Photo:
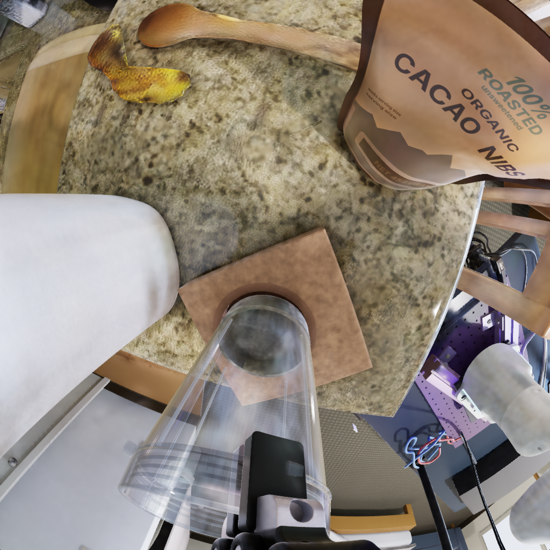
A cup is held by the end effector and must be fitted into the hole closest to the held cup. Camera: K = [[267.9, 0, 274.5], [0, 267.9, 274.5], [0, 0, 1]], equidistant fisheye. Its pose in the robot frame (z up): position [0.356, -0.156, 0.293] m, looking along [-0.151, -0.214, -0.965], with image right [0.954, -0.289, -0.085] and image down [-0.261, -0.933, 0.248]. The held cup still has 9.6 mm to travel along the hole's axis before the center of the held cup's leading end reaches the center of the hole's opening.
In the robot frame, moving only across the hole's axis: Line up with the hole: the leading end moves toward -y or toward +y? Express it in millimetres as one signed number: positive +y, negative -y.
-7
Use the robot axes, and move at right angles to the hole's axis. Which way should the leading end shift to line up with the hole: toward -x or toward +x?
-x
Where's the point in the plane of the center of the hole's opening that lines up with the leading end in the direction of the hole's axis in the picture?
(267, 324)
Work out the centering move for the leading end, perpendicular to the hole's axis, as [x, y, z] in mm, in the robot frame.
[-6.1, -7.4, 0.0]
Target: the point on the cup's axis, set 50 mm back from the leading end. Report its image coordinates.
(256, 371)
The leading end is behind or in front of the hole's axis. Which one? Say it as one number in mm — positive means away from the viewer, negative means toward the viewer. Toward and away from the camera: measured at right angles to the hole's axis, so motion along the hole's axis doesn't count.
-9
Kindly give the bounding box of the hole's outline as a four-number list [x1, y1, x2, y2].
[220, 291, 308, 370]
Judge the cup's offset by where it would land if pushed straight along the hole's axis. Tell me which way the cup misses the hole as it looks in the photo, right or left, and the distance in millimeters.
Right, 1 millimeter
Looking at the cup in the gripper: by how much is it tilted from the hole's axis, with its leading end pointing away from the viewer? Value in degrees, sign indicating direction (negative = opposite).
-11
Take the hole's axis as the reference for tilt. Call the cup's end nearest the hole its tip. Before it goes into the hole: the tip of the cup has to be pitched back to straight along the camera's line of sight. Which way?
Away from the lens
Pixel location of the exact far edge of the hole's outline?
(253, 368)
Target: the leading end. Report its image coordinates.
(266, 329)
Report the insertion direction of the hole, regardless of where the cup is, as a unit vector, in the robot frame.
[0.00, 0.00, -1.00]
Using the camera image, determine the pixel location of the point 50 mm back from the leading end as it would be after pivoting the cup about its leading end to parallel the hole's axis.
(257, 361)
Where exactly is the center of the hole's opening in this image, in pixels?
(263, 333)
